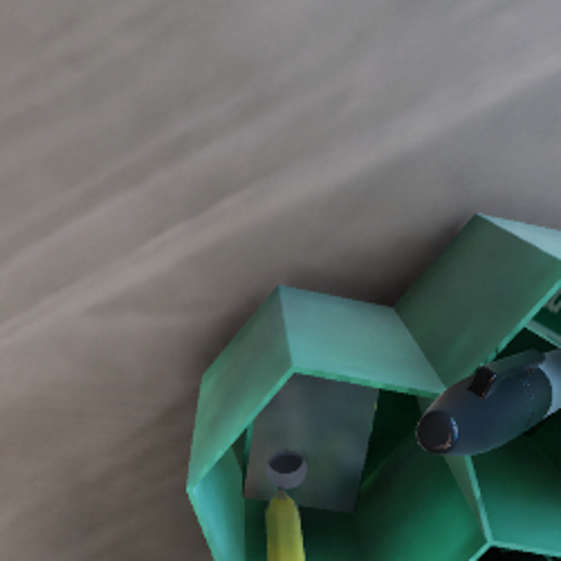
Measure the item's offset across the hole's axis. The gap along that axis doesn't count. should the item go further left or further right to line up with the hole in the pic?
further right
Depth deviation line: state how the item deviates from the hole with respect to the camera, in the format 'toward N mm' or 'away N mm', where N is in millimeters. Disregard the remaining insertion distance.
away 4 mm
